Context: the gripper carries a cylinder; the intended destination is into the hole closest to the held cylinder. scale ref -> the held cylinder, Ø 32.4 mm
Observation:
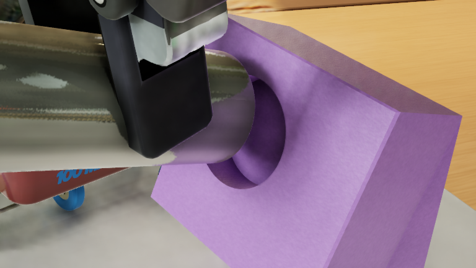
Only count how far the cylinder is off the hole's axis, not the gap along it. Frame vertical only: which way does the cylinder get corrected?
Toward the bottom
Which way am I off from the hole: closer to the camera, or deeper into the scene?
Deeper into the scene.
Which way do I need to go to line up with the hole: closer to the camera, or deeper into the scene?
Closer to the camera.
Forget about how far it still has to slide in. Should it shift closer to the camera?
Yes
